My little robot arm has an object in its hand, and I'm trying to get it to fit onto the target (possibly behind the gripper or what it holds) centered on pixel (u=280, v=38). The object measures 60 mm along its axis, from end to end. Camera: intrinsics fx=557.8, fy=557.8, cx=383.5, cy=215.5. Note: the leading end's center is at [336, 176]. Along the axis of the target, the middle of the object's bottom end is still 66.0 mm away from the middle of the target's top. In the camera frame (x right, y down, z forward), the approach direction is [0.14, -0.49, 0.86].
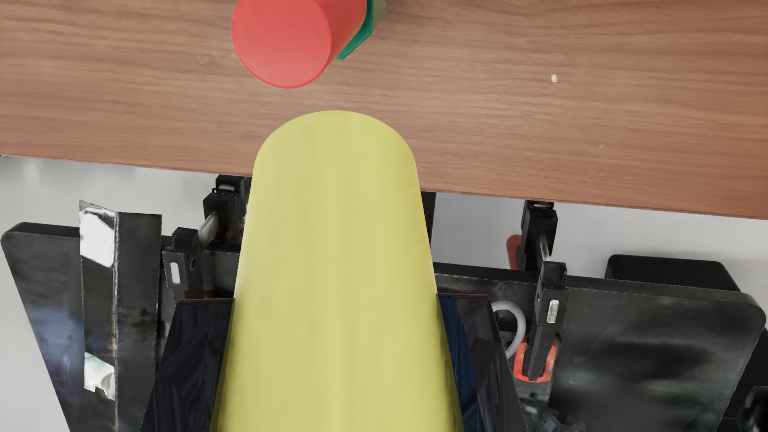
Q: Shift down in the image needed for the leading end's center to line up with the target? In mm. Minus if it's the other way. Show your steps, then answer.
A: Leading end at [336, 176], target at [280, 38]
Gap along the axis ≈ 66.0 mm
Pushed straight on, it lands at [385, 78]
Its miss has a component of 36.2 px down in the image
Scale that way ≈ 3.53 px/mm
Offset = 36.2 / 3.53 = 10.3 mm
Final answer: -10.3

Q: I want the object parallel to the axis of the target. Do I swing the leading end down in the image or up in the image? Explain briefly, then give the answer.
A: Leading end at [336, 176]
30 mm back along its center line: [338, 309]
If it were straight, that would be at [289, 269]
The difference has a component of 43.7 px down in the image
At about 5.64 px/mm, that's 43.7 / 5.64 = 7.7 mm
Its rear end leans asin(7.7 / 30) = 15° that way, so its leading end points up in the image
Final answer: Down

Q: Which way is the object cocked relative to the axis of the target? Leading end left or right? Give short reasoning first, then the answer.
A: Leading end at [336, 176]
30 mm back along its center line: [338, 309]
If it were straight, that would be at [289, 269]
The difference has a component of 42.7 px right
At about 6.84 px/mm, that's 42.7 / 6.84 = 6.2 mm
Its rear end leans asin(6.2 / 30) = 12° that way, so its leading end points left
Final answer: Left
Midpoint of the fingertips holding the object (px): [338, 336]
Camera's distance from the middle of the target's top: 16.9 cm
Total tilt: 19°
